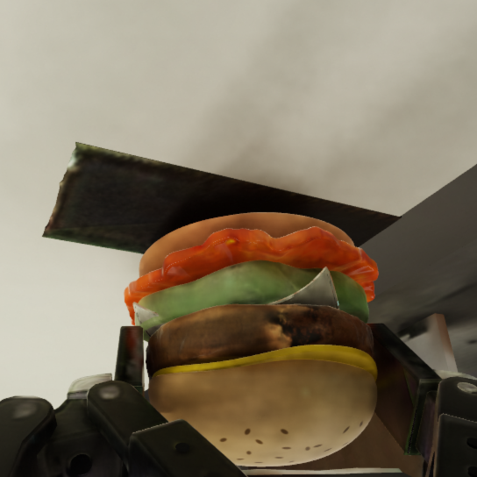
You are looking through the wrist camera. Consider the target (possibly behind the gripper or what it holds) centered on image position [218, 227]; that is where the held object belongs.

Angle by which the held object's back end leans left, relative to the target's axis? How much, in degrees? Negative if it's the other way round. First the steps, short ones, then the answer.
Leading end at (240, 260)
50 mm back along its center line: (257, 414)
If it were straight, that would be at (258, 411)
The difference has a component of 1.7 px left
At about 3.49 px/mm, that's 1.7 / 3.49 = 0.5 mm
Its back end leans asin(0.5 / 50) = 1° that way, so its leading end points right
=> 1
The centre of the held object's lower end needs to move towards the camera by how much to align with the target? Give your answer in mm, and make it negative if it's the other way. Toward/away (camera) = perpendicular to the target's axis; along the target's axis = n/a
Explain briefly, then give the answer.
Leading end at (240, 260), target at (218, 227)
Gap along the axis ≈ 14.3 mm
Pushed straight on, it lands at (236, 224)
Its miss has a component of 0.4 px towards the camera
Scale that way ≈ 1.58 px/mm
Offset = 0.4 / 1.58 = 0.3 mm
=> -0.3
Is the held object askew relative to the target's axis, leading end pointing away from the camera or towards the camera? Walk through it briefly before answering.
If it were straight, the held object would be seen about 61° from end-on
It's seen about 66° from end-on
Its back end leans 66 - 61 = 5° away from the camera, so its leading end points towards the camera
=> towards
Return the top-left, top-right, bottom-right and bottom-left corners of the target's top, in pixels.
(75, 141), (402, 217), (311, 283), (41, 237)
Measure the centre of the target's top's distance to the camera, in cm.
18.7 cm
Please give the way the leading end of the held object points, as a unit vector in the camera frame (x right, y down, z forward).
[-0.03, -0.92, 0.40]
